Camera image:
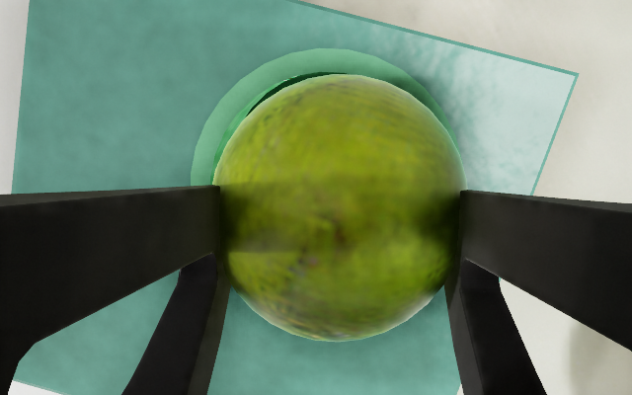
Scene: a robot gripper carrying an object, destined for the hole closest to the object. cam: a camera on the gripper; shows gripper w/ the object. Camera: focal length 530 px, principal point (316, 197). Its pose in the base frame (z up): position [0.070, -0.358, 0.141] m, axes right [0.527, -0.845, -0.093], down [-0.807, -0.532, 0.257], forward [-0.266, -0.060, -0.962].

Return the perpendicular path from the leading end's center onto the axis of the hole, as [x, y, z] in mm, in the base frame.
[-1.9, 2.6, 0.0]

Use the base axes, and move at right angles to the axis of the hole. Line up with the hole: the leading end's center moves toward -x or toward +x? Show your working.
Move to the right ≈ -3.1 mm, along [0.32, -0.95, 0.00]
Move further from the camera ≈ 0.9 mm, along [-0.95, -0.32, 0.00]
x: -3.1 × 0.32 + 0.9 × -0.95 = -1.8 mm
So: -x

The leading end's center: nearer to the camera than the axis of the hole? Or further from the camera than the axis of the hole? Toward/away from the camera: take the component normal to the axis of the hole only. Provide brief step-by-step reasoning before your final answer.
Leading end at (337, 207), hole at (323, 195)
Gap along the axis ≈ 9.1 mm
Pushed straight in, it lands at (340, 194)
Its miss has a component of 4.6 px nearer to the camera
Scale that way ≈ 4.95 px/mm
Offset = 4.6 / 4.95 = 0.9 mm
So: Nearer

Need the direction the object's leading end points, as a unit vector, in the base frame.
[-0.05, -0.02, -1.00]

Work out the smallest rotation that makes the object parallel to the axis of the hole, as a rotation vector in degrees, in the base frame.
[1, -3, 0]

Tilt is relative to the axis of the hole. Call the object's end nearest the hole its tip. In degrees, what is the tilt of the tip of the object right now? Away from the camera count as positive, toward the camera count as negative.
+3°

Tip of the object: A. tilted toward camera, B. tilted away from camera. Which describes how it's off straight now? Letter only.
B

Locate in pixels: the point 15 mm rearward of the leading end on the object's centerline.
(333, 229)

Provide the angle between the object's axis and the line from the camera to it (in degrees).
13

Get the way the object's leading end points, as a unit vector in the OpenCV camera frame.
[0.09, -0.20, 0.98]

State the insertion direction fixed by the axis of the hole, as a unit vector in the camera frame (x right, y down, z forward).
[0.09, -0.26, 0.96]

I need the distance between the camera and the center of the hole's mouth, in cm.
10.4 cm
